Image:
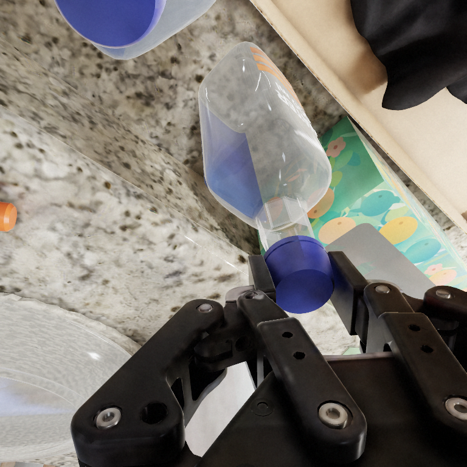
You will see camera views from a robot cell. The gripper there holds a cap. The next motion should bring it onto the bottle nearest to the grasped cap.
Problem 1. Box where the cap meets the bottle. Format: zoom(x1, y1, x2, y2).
zoom(240, 170, 370, 300)
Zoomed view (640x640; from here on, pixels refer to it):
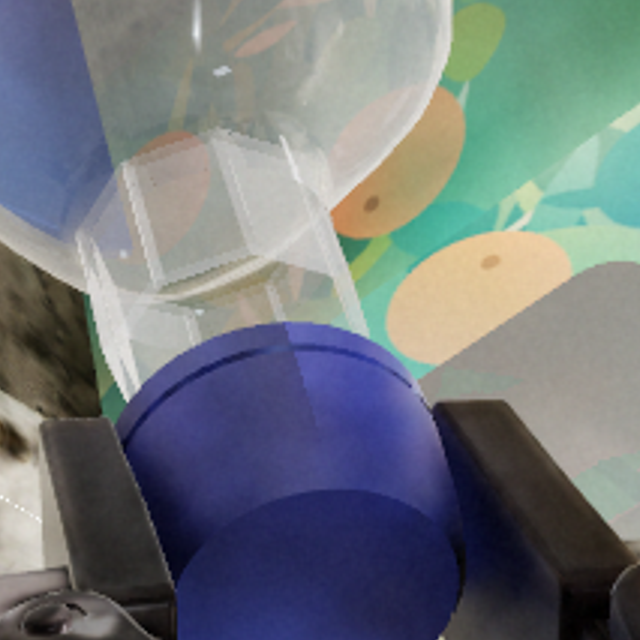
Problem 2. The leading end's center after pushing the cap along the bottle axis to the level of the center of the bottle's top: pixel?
[249, 401]
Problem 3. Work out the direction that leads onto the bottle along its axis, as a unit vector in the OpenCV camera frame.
[-0.11, -0.69, 0.72]
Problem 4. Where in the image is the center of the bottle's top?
[236, 344]
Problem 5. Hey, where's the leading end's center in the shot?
[265, 454]
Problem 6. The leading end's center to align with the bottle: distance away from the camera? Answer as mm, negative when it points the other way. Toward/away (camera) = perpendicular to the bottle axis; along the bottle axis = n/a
-8.6
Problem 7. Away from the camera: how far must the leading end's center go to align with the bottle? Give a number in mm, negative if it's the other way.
-8.6
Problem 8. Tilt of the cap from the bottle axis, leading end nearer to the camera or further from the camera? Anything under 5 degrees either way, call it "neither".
Further
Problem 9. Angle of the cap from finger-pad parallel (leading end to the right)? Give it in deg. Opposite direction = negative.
-1
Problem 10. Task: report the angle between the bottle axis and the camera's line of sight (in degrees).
47 degrees
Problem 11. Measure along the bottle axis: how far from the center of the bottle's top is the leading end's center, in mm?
7.0 mm
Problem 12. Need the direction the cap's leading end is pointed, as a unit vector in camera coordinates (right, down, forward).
[-0.06, -0.53, 0.85]
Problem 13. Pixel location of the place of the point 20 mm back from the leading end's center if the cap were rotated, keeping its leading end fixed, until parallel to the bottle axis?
[317, 622]
